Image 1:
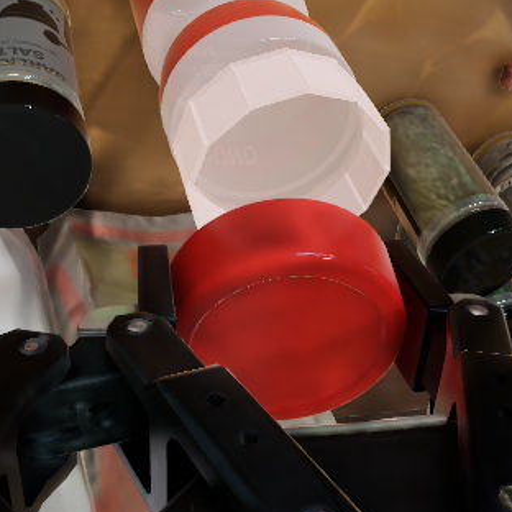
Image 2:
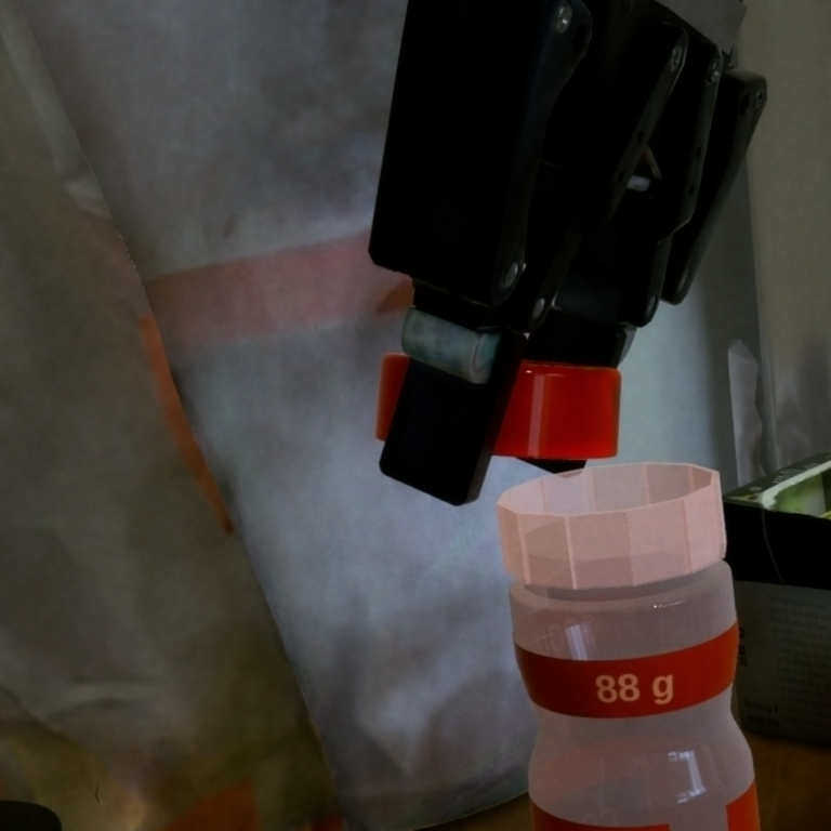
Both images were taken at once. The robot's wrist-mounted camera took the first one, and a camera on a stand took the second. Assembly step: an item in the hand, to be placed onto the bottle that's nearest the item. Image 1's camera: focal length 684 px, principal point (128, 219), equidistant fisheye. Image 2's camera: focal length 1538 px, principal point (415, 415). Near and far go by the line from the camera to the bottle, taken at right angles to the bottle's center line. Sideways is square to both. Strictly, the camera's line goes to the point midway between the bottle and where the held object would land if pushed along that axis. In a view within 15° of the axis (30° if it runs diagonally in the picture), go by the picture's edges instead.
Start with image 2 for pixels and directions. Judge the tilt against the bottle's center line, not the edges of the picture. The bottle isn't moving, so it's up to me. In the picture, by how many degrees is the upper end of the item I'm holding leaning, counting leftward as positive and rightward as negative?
-11°
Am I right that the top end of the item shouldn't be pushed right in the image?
Yes
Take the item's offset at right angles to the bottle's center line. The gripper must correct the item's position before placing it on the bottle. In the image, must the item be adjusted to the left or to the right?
To the right
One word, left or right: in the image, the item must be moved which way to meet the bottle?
right
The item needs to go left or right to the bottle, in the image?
Right
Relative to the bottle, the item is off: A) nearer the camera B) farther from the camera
B
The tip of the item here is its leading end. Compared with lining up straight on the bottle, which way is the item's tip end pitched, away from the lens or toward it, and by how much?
Toward the lens, 6°
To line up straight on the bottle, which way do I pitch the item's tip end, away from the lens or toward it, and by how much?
Away from the lens, 6°
